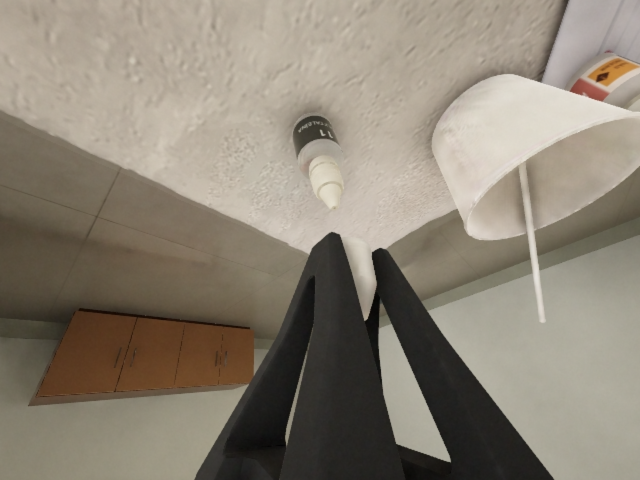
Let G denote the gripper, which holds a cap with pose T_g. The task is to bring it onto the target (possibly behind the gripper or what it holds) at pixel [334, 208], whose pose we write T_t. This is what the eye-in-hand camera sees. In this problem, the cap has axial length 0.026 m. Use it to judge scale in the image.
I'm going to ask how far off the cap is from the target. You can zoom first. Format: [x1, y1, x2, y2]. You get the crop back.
[280, 190, 390, 300]
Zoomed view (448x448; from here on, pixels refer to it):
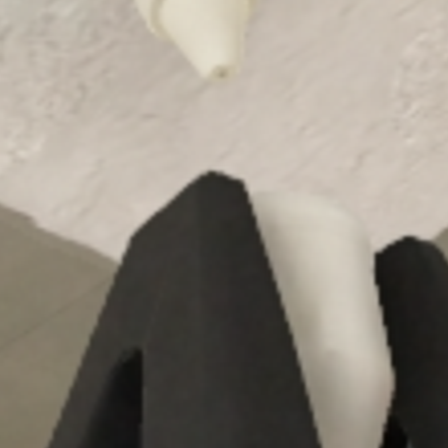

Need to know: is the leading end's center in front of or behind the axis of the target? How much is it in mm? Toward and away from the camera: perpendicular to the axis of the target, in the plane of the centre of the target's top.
5 mm behind

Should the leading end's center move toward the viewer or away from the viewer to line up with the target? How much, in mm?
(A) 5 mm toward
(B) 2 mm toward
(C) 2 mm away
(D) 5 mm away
A

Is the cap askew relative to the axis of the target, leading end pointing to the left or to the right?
right

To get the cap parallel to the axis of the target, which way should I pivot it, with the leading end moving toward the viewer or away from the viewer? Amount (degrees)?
0°
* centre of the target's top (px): (222, 73)
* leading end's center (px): (264, 249)
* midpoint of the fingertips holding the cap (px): (284, 230)
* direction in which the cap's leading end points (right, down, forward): [-0.05, -0.82, 0.56]
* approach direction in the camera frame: [-0.15, -0.80, 0.58]

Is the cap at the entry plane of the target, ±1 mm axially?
no
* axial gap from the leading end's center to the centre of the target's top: 18 mm
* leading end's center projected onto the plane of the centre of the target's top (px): (227, 108)
